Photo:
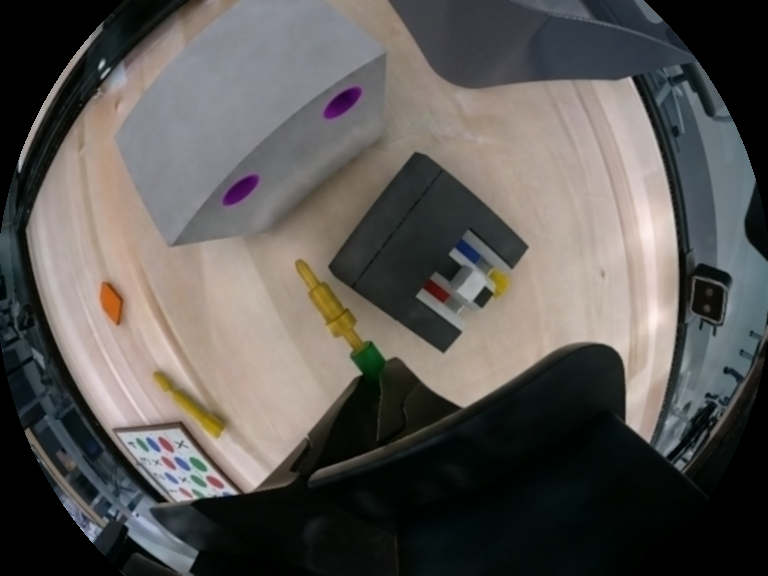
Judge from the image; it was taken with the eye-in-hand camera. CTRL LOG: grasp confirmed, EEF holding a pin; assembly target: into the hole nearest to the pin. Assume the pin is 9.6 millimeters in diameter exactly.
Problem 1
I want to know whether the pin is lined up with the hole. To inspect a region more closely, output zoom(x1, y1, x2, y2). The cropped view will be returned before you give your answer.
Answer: zoom(150, 120, 410, 380)
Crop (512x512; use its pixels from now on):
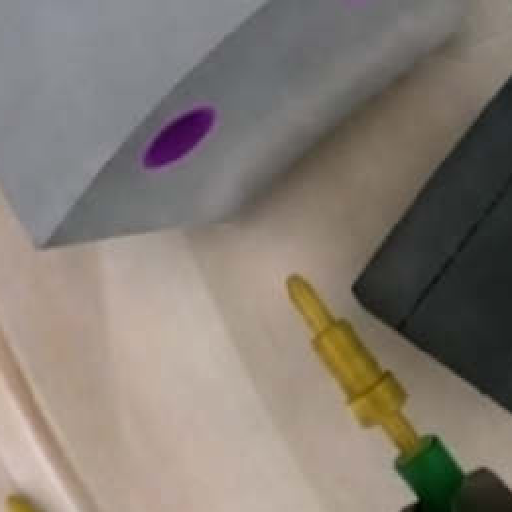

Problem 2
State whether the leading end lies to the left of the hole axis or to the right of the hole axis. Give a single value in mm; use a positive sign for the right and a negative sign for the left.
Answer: 1

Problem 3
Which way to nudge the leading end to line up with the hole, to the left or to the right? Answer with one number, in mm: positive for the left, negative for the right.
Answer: 1

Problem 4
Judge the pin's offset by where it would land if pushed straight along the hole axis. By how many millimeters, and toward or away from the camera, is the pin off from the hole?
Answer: 7 mm away from the camera.

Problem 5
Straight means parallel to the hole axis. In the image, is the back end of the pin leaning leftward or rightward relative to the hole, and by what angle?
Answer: Leftward, 5°

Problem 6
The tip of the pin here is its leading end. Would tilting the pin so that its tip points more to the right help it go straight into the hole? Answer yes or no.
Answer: no
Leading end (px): (290, 276)
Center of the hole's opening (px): (179, 139)
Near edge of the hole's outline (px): (169, 126)
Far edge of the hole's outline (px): (187, 150)
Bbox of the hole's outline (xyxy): [147, 111, 210, 166]
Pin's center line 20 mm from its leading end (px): (358, 375)
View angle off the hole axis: 66 degrees
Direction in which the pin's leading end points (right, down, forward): [-0.55, -0.82, -0.16]
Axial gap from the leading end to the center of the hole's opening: 29 mm
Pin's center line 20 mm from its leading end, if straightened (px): (366, 368)
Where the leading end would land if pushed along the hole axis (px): (191, 149)
